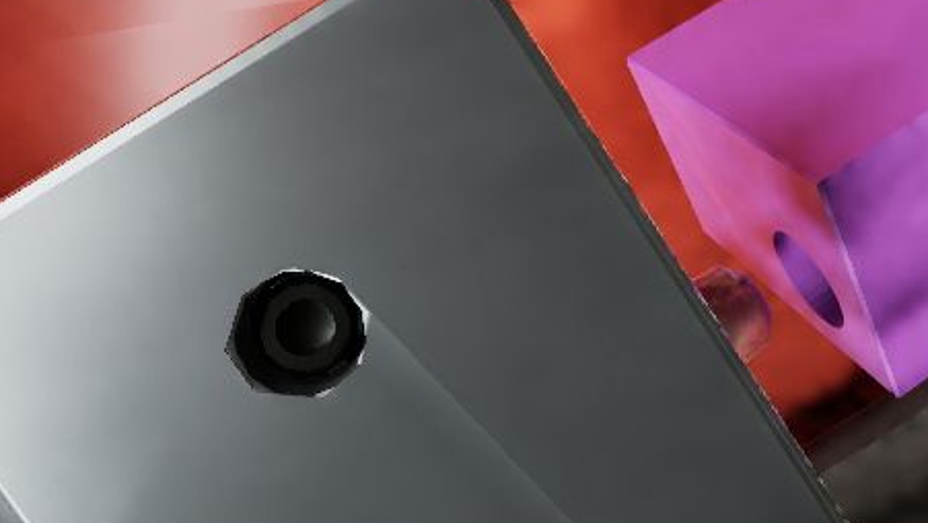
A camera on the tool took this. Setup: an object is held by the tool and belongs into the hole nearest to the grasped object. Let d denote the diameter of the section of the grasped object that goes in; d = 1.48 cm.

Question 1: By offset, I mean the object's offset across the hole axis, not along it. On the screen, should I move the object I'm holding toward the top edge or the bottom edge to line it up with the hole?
bottom
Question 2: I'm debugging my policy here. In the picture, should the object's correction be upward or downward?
Downward
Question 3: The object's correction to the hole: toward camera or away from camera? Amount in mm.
Away from camera, 2.1 mm.
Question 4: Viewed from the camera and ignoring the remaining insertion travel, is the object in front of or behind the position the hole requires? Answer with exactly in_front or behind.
in_front
